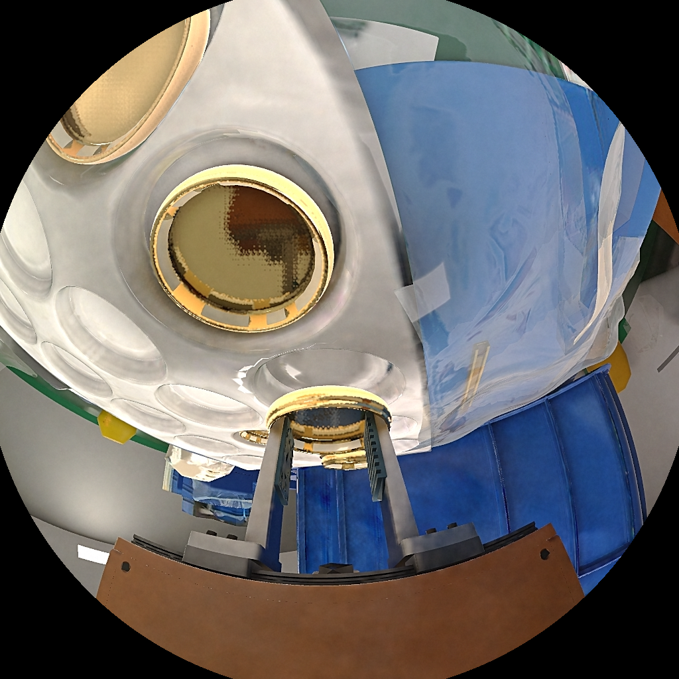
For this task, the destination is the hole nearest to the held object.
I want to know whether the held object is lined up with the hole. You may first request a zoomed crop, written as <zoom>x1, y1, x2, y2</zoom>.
<zoom>190, 280, 450, 540</zoom>
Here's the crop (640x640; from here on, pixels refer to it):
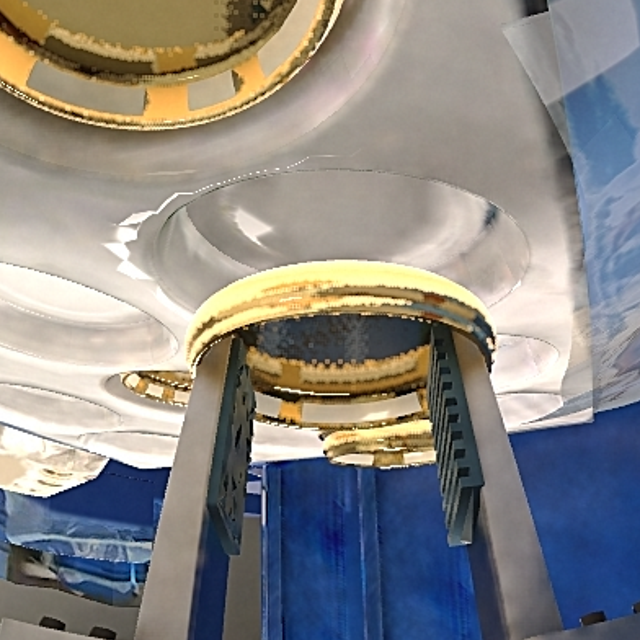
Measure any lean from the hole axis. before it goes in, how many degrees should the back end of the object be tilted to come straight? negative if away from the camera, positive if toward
-8°
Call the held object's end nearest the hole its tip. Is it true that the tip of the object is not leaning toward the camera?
Yes
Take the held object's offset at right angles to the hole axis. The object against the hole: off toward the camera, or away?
away
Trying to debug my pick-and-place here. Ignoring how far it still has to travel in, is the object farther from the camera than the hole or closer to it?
Farther
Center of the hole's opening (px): [341, 281]
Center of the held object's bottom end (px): [340, 339]
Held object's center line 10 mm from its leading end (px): [342, 380]
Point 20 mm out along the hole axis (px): [344, 366]
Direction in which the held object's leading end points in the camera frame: [-0.05, -0.70, 0.71]
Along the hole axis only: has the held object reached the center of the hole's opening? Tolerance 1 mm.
No
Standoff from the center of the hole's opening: 0.0125 m
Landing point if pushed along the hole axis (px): [339, 289]
